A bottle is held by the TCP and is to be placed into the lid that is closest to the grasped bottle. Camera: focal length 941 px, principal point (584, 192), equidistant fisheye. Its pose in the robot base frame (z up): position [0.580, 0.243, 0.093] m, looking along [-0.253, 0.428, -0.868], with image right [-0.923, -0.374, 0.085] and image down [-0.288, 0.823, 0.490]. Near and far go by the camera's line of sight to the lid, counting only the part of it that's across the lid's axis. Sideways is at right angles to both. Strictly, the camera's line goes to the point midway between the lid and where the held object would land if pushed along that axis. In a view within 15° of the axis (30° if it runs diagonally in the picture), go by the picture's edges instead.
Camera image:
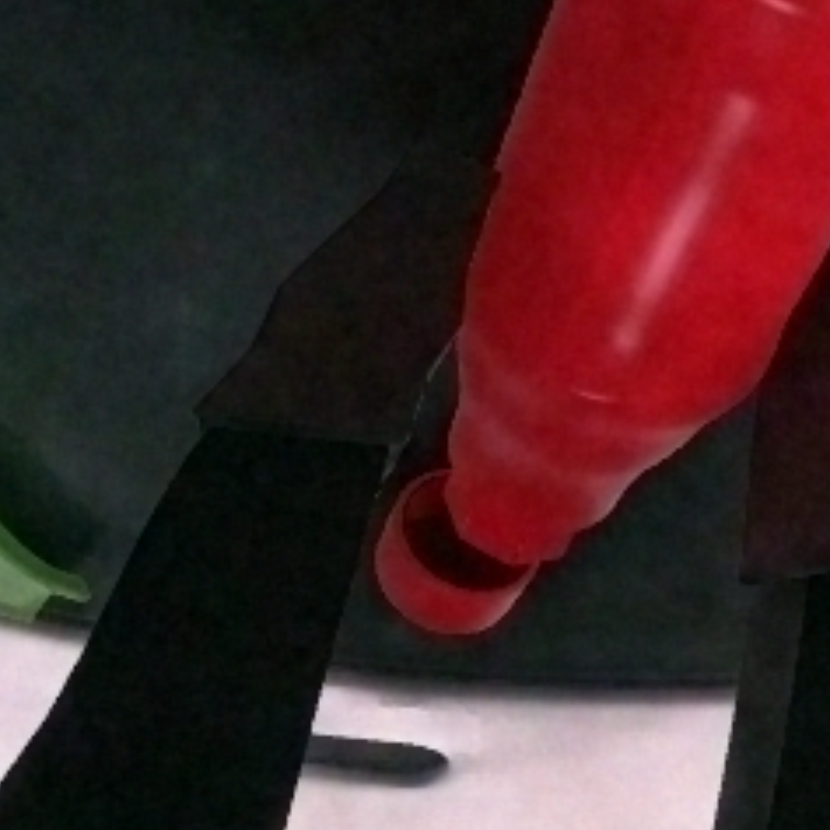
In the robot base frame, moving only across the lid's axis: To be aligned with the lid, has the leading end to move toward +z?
No
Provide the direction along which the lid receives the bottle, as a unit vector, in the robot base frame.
[0.00, 0.99, -0.12]
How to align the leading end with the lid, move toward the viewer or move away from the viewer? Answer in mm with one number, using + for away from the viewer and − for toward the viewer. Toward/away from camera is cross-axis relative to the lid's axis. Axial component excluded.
7.4
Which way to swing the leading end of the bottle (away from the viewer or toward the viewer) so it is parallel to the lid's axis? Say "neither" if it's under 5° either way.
neither
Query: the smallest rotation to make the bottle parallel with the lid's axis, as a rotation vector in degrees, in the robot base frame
[-1, 0, -3]
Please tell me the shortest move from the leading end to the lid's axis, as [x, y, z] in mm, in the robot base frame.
[-0.3, -1.0, -7.9]
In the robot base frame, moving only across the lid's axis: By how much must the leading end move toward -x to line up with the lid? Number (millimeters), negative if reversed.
0.3
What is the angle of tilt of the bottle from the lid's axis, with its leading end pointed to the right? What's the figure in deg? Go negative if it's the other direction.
3.4
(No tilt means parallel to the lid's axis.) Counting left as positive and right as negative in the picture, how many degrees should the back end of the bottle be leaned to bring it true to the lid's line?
-3.4°
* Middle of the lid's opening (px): (469, 530)
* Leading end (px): (512, 507)
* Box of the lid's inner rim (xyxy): [405, 476, 531, 587]
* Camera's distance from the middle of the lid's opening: 12.5 cm
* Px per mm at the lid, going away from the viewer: 6.0
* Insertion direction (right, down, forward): [-0.38, 0.76, 0.53]
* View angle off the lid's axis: 36.6°
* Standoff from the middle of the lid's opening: 17.8 mm
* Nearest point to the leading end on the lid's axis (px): (515, 452)
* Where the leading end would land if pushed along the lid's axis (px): (465, 581)
